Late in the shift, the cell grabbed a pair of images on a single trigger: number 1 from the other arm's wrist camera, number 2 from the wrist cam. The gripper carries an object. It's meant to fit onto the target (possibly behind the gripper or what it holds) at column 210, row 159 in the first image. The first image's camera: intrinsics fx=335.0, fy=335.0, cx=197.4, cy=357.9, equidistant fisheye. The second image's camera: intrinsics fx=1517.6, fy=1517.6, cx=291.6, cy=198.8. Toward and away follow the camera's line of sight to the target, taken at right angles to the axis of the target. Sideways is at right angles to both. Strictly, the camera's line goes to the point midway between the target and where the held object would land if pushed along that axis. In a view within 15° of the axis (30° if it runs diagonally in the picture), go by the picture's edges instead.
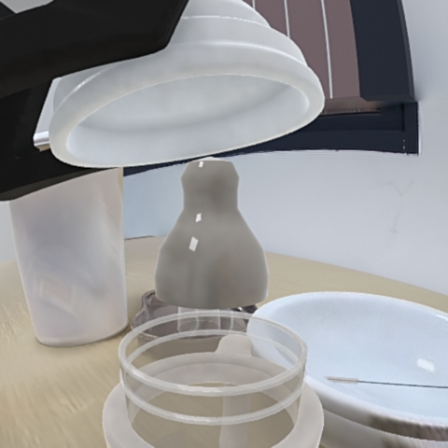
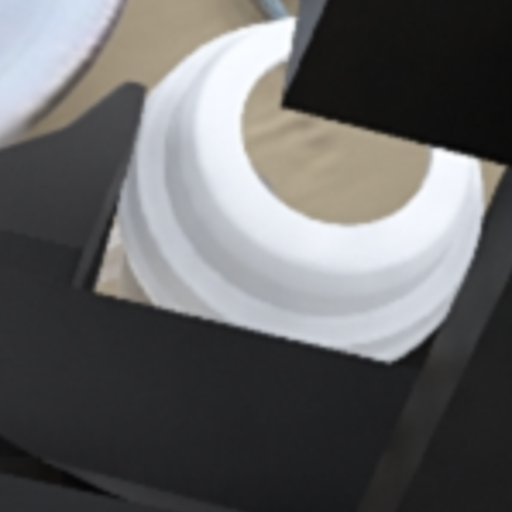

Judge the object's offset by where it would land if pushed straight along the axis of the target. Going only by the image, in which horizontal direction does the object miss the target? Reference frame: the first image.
Leftward

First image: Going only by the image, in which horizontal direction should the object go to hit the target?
Rightward

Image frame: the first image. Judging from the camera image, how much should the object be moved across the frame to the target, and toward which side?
4 mm toward the right

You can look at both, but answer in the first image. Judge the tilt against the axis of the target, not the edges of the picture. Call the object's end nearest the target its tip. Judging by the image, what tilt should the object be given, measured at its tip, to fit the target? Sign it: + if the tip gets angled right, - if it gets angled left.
-9.4°

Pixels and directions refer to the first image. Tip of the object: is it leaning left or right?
Right.

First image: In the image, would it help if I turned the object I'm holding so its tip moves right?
No

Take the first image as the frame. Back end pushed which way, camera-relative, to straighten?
Toward the camera.

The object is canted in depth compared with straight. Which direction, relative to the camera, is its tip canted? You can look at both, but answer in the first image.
Toward the camera

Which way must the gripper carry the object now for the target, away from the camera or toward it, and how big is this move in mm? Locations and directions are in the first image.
Away from the camera, 6 mm.
